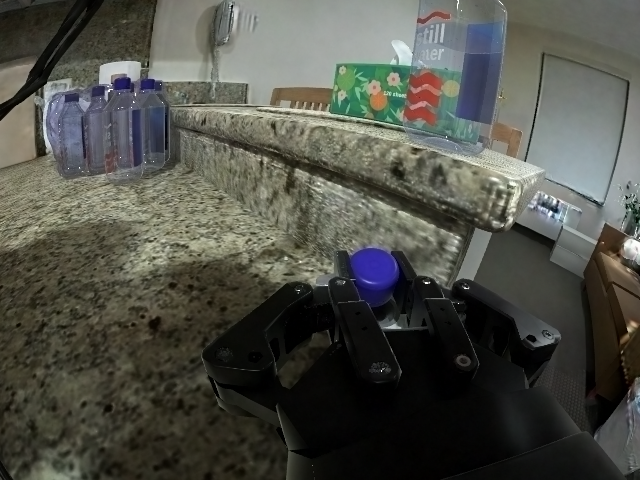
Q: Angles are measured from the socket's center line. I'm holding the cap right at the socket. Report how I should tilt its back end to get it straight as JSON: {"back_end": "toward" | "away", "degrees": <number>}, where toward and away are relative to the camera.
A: {"back_end": "away", "degrees": 19}
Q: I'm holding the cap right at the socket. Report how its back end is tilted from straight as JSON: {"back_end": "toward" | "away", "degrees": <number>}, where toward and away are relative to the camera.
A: {"back_end": "toward", "degrees": 19}
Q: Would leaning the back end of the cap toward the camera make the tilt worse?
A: Yes
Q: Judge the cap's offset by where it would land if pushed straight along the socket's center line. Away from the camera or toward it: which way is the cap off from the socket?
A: toward
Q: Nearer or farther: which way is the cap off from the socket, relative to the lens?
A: Nearer
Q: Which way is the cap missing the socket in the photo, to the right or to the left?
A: It's missing it to the left.
